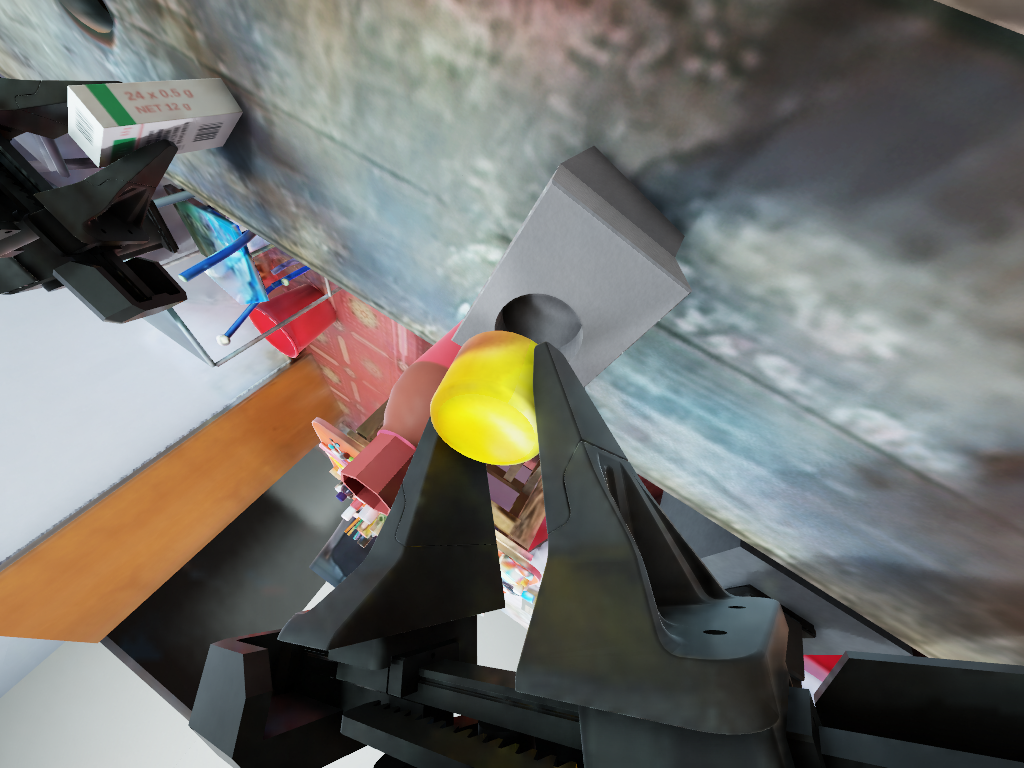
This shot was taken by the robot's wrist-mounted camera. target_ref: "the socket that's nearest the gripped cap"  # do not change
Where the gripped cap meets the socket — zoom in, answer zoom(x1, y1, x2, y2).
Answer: zoom(400, 220, 630, 450)
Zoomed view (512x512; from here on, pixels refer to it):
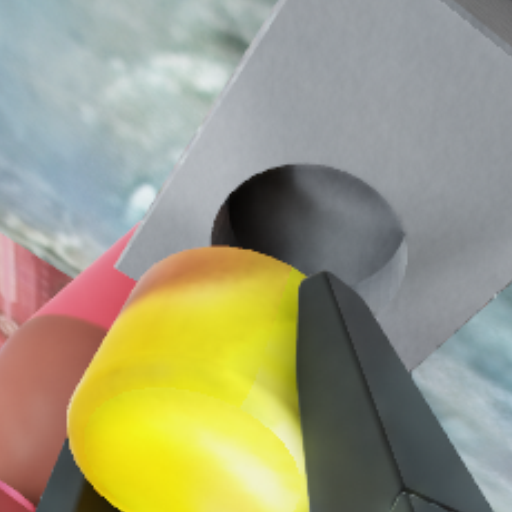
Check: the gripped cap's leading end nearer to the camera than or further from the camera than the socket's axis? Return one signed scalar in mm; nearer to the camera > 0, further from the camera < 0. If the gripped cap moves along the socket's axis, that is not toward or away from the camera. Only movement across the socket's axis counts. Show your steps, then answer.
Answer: Leading end at [239, 336], socket at [306, 256]
Gap along the axis ≈ 28.2 mm
Pushed straight in, it lands at [269, 241]
Its miss has a component of 4.7 px nearer to the camera
Scale that way ≈ 4.86 px/mm
Offset = 4.7 / 4.86 = 1.0 mm
Answer: 1.0
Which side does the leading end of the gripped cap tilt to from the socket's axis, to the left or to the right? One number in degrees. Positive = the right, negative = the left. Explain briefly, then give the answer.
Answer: Leading end at [239, 336]
20 mm back along its center line: [204, 432]
If it were straight, that would be at [210, 428]
The difference has a component of 5.4 px to the left
At about 7.69 px/mm, that's 5.4 / 7.69 = 0.7 mm
Its back end leans asin(0.7 / 20) = 2° that way, so its leading end points to the right
Answer: 2
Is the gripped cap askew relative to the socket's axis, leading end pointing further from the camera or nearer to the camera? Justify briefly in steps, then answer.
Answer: If it were straight, the gripped cap would be seen about 39° from end-on
It's seen about 42° from end-on
Its back end leans 42 - 39 = 3° further from the camera, so its leading end points nearer to the camera
Answer: nearer
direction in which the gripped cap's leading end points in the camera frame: [0.22, -0.66, 0.72]
